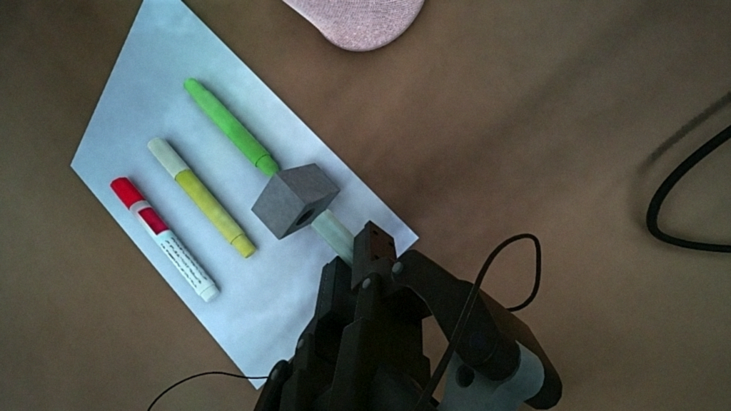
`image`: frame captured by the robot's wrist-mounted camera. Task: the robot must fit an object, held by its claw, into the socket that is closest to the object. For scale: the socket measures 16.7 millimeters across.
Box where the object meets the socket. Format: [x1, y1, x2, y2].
[270, 170, 370, 270]
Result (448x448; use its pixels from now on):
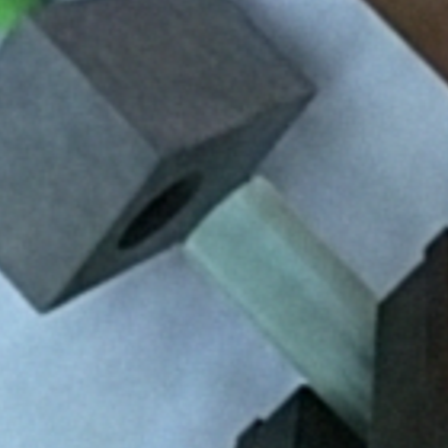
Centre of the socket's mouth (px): [161, 210]
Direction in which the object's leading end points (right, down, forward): [-0.70, -0.71, 0.09]
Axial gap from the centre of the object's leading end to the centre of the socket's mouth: 8 mm
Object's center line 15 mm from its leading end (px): [296, 291]
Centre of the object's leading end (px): [222, 213]
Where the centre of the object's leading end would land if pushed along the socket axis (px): [181, 170]
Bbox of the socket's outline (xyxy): [117, 170, 204, 250]
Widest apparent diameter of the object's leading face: 110 px
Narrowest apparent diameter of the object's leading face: 18 px

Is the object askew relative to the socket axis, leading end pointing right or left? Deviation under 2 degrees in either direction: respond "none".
none

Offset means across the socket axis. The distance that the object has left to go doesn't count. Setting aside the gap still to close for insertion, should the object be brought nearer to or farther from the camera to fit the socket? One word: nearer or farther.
farther

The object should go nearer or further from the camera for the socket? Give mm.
Further, 10 mm.
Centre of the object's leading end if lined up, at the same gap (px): [200, 252]
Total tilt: 2 degrees
